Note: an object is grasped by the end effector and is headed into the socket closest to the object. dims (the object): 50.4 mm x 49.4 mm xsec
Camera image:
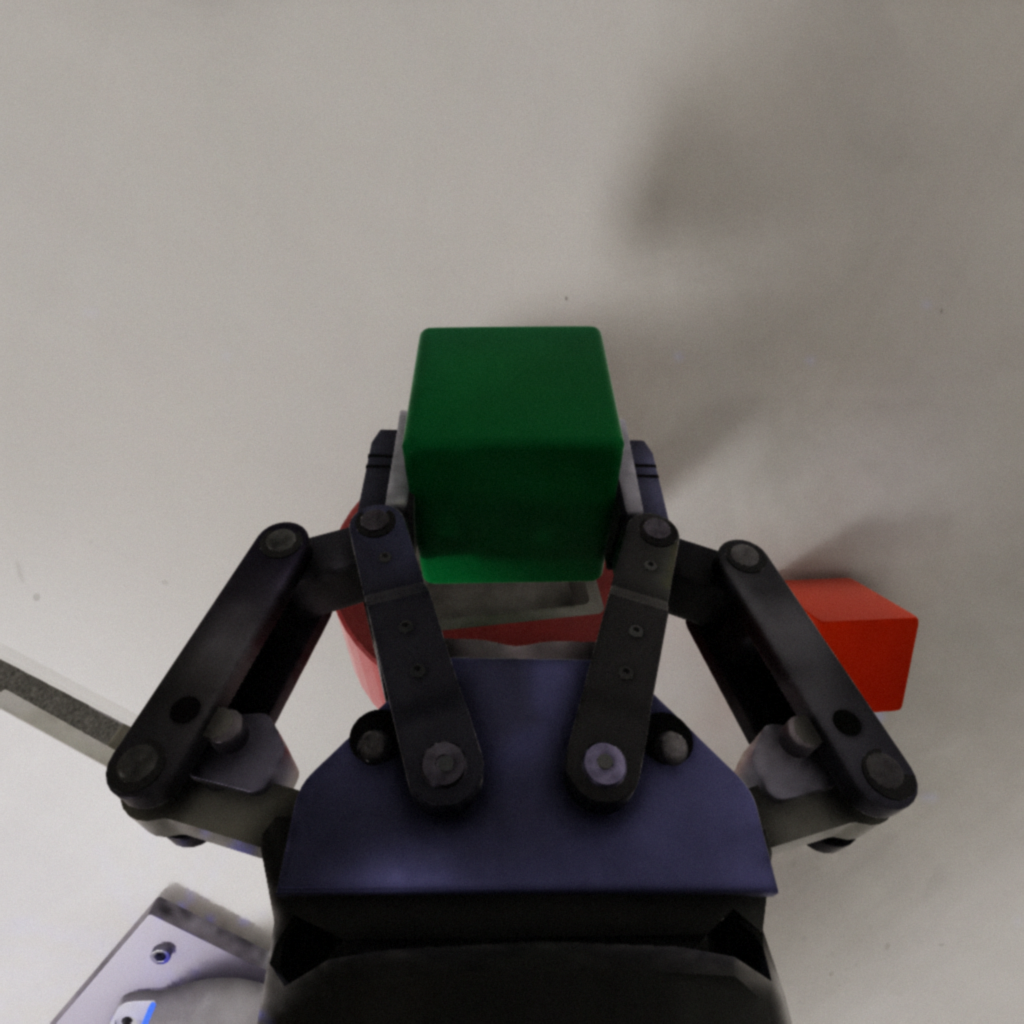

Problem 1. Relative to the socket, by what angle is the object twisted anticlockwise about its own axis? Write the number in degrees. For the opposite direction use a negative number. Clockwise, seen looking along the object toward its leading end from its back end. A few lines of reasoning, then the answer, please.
Across its leading end, its midline runs from (429, 519) to (592, 518)
Matched to the socket, that would run from (429, 527) to (591, 511)
So it's rolled about 7° clockwise
Answer: -7

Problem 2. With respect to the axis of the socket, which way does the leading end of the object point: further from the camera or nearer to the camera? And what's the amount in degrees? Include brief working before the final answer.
If it were straight, the object would be seen about 44° from end-on
It's seen about 43° from end-on
Its back end leans 44 - 43 = 1° nearer to the camera, so its leading end points further from the camera
Answer: further, 1°

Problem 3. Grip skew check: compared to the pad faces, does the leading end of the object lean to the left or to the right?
right

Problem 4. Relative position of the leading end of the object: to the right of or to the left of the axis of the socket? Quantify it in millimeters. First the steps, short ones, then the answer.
Leading end at (511, 519), socket at (500, 549)
Gap along the axis ≈ 22.7 mm
Pushed straight in, it lands at (510, 567)
Its miss has a component of 9.6 px to the right
Scale that way ≈ 3.03 px/mm
Offset = 9.6 / 3.03 = 3.2 mm
Answer: right, 3.2 mm

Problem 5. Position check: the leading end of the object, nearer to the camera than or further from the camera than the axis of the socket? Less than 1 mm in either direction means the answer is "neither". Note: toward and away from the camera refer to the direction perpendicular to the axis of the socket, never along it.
nearer

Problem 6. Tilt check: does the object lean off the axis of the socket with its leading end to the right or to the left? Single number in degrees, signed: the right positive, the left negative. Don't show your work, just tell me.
1
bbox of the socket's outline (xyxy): [422, 490, 591, 620]
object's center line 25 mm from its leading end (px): (511, 456)
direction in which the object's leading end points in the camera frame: [0.00, 0.69, 0.72]
